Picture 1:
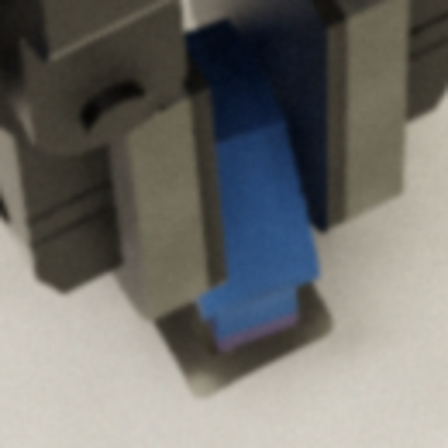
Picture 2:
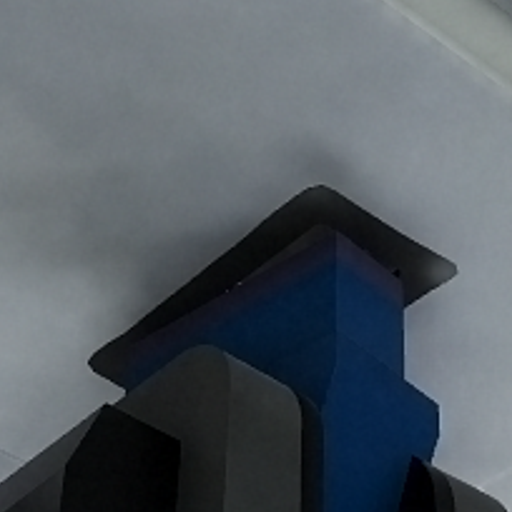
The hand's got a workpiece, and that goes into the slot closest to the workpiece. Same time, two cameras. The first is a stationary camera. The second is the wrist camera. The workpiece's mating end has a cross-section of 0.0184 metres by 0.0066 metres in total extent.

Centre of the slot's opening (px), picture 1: (194, 238)
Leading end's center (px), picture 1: (216, 239)
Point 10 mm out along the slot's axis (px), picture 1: (191, 183)
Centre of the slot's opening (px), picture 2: (263, 319)
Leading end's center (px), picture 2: (262, 315)
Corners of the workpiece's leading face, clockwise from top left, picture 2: (128, 346), (337, 229), (404, 282), (196, 391)
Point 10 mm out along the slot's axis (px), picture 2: (260, 440)
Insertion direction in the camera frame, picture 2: [0.01, -0.76, 0.65]
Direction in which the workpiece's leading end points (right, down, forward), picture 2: [0.03, -0.77, 0.64]
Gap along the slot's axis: 1 mm
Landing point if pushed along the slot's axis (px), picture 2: (263, 301)
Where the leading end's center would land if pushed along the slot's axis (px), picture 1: (217, 246)
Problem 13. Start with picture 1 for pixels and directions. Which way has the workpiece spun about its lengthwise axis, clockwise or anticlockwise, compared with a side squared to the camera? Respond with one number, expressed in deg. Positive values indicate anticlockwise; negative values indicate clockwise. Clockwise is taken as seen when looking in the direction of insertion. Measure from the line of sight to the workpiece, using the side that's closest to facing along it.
17
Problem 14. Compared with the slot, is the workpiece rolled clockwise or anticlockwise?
Clockwise
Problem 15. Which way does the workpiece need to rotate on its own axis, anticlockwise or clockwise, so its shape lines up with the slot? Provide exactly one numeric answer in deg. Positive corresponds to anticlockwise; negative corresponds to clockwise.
7
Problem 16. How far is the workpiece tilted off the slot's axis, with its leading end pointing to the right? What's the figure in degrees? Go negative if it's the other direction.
1
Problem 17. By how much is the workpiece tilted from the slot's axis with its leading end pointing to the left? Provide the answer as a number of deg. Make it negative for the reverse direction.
-1
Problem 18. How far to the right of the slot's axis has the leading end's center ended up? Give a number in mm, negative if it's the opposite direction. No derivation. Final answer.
2
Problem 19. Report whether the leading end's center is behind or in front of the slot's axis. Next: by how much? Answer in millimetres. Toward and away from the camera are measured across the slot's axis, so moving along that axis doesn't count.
In front, 1 mm
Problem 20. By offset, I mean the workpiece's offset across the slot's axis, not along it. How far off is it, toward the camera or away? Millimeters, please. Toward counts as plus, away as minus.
+1 mm
